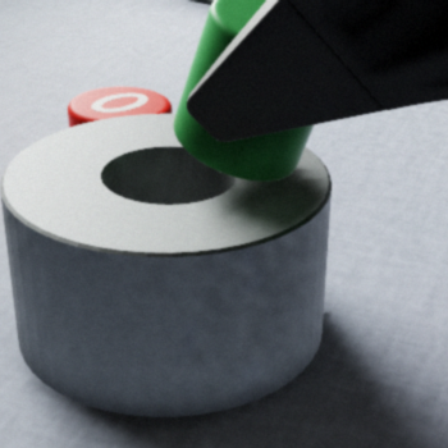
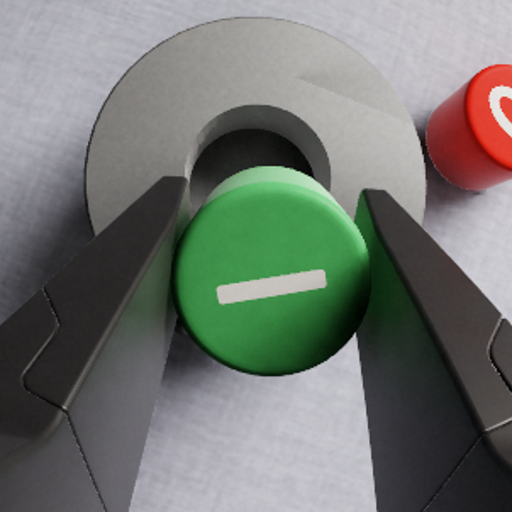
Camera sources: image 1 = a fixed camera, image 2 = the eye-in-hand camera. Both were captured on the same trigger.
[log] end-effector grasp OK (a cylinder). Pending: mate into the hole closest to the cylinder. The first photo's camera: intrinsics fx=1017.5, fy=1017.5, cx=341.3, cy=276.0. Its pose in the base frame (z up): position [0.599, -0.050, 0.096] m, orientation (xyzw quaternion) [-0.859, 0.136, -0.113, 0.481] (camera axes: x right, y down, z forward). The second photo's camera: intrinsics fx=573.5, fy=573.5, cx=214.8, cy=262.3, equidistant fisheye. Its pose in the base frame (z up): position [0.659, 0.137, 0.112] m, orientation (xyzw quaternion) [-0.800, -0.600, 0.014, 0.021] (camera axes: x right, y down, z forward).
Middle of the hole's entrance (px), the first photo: (169, 174)
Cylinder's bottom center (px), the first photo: (235, 146)
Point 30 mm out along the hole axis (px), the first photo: (166, 40)
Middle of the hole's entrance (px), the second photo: (258, 174)
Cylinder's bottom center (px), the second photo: (269, 241)
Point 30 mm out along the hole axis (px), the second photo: (274, 133)
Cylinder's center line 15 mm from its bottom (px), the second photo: (270, 261)
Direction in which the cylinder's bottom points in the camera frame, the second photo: [0.08, -0.25, 0.97]
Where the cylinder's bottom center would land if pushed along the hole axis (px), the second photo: (266, 244)
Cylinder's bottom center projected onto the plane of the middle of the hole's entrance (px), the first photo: (234, 173)

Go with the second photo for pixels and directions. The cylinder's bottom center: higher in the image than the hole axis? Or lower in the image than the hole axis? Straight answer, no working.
Lower

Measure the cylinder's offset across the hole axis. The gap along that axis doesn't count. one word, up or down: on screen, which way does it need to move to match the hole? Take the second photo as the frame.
up

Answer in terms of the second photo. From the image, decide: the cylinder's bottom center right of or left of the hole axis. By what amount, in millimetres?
1.4 mm right

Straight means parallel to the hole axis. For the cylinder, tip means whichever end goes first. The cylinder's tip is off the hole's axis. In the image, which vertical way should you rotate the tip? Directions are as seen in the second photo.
Down

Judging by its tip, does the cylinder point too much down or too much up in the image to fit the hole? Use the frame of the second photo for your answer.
up

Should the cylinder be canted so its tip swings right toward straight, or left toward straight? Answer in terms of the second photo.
Left

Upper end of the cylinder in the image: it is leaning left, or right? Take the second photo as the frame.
left

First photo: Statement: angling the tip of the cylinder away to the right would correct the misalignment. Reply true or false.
true

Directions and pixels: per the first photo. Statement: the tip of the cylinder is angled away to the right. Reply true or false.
false
